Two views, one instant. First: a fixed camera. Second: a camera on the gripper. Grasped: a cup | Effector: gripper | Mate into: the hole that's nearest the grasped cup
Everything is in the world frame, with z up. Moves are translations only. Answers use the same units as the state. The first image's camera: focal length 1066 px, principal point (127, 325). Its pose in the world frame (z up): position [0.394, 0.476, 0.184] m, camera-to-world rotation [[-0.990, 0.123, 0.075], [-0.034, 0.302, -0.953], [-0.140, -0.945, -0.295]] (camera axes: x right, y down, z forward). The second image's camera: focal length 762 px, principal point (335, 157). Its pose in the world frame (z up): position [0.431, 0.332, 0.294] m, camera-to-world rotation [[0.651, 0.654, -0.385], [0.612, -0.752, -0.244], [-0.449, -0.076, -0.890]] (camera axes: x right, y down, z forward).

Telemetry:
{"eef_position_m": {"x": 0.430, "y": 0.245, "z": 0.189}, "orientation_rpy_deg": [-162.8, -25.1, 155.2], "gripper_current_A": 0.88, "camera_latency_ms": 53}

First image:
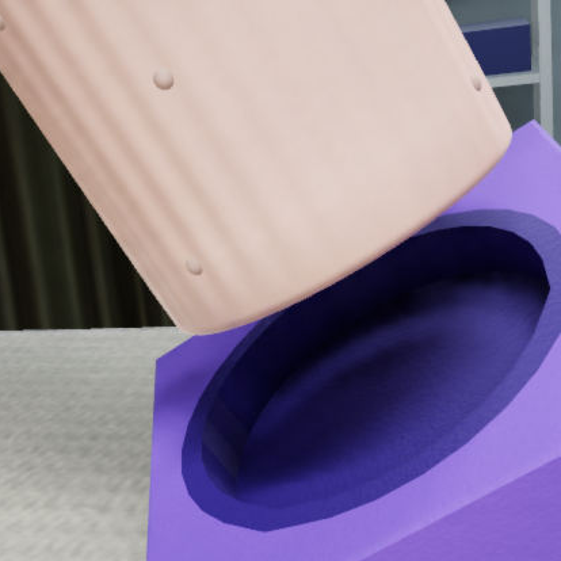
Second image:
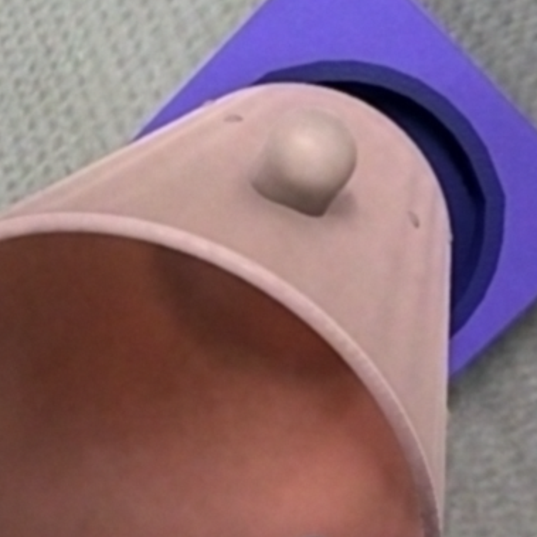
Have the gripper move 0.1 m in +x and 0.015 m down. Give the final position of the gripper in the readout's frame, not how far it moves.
{"x": 0.530, "y": 0.245, "z": 0.174}
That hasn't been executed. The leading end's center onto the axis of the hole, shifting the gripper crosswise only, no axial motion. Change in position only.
{"x": 0.009, "y": 0.004, "z": -0.006}
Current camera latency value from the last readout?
53 ms
